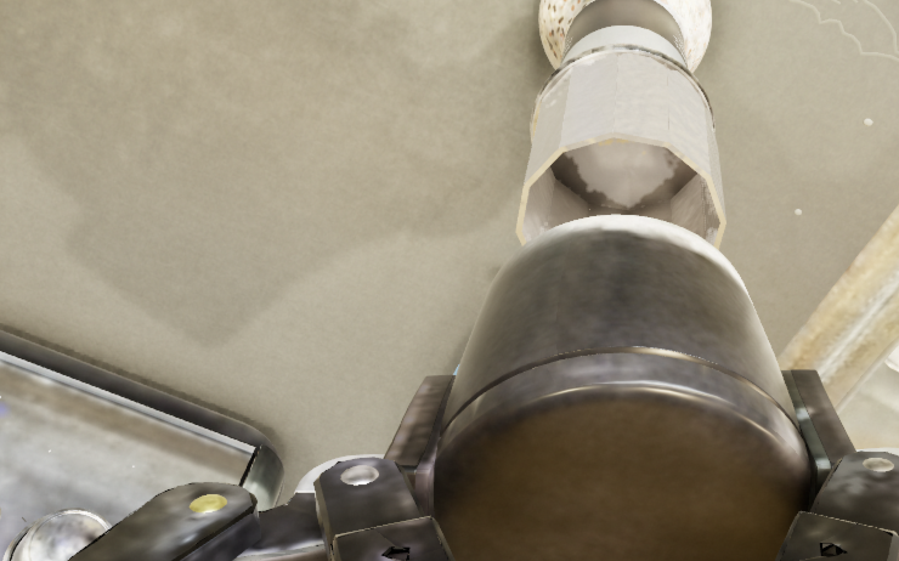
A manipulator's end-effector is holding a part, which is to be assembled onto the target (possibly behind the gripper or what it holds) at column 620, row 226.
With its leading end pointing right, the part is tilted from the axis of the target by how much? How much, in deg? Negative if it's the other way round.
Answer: -1
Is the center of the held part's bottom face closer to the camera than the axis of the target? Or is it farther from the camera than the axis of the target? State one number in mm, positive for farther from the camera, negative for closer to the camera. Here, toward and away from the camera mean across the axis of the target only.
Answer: -11.0
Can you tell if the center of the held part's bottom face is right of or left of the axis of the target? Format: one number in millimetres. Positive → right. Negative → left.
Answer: +0.3
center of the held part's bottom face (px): [617, 327]
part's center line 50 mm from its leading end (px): [616, 533]
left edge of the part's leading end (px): [482, 323]
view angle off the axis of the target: 31°
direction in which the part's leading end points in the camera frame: [0.00, -0.54, 0.84]
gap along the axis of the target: 54.7 mm
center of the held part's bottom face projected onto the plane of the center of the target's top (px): [623, 185]
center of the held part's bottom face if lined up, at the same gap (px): [614, 373]
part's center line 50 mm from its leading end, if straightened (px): [609, 530]
